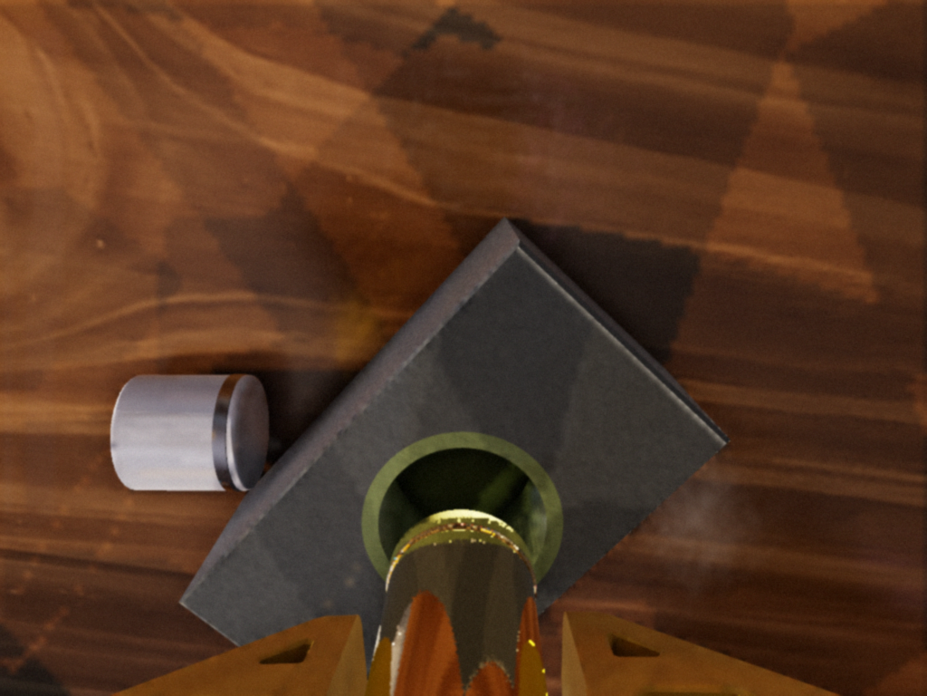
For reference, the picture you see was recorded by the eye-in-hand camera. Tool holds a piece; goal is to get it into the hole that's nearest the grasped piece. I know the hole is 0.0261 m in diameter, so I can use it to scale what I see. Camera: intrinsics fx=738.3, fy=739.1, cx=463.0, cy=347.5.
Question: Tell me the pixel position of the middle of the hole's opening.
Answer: [462, 526]
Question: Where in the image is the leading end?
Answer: [461, 576]
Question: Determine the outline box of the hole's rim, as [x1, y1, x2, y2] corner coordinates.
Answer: [378, 448, 546, 599]
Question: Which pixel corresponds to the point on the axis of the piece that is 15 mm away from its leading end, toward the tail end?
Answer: [459, 641]
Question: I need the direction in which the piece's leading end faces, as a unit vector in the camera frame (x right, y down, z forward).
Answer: [0.01, -0.25, 0.97]
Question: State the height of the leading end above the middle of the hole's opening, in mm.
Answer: 8.3 mm
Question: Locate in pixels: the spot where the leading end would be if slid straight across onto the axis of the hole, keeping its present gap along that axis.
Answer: [462, 554]
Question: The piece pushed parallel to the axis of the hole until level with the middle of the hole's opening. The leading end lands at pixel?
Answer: [461, 546]
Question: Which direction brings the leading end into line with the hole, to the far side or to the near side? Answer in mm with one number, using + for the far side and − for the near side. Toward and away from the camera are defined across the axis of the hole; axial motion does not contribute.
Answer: -3.5
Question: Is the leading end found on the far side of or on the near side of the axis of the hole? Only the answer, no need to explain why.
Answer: far side
